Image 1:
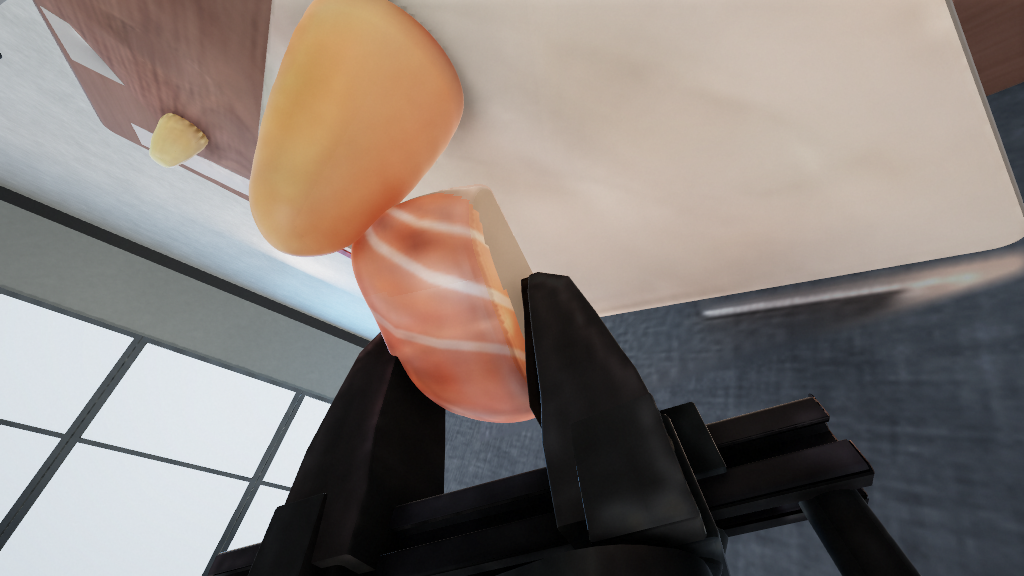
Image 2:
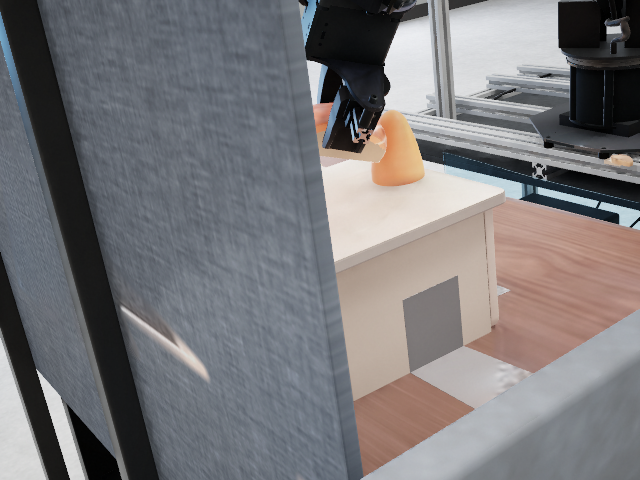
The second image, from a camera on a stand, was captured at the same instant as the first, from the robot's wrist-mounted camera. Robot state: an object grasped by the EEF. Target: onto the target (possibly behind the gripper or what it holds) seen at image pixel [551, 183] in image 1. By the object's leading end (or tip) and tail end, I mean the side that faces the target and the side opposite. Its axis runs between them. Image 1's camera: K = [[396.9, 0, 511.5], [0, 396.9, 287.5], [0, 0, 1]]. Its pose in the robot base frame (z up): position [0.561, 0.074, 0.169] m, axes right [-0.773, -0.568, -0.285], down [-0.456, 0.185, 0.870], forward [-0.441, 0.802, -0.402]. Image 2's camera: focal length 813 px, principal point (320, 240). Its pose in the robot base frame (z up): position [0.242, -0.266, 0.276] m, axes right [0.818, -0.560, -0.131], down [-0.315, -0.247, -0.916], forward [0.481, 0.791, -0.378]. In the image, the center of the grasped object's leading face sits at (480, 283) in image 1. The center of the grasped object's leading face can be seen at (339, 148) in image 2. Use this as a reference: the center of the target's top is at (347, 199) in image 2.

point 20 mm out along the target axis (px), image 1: (532, 244)
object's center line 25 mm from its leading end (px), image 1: (452, 360)
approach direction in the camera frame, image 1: [0.28, -0.87, 0.40]
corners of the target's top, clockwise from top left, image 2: (199, 208), (368, 152), (509, 189), (319, 266)
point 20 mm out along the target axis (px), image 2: (344, 170)
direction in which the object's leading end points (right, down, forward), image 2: [-0.23, 0.79, 0.57]
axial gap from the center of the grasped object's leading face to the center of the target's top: 31.5 mm
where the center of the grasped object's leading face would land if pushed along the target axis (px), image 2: (345, 194)
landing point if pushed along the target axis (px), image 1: (515, 186)
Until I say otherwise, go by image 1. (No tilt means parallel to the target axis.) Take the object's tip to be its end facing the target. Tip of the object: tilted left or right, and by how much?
Left by 1.6°
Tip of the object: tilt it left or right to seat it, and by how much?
Right by 1.6°
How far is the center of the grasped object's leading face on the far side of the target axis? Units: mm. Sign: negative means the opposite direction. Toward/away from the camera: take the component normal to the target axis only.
+6.5
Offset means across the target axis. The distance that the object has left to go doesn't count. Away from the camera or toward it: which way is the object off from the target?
away
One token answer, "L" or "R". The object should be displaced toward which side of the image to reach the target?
R
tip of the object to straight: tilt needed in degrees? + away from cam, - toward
-24.7°
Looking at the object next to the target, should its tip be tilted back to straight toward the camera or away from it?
Its tip should be tilted back toward the camera.
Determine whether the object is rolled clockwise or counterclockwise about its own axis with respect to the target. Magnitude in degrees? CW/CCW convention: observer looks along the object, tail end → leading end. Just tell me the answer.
clockwise, 23.9°
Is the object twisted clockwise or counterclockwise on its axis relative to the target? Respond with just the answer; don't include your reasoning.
clockwise
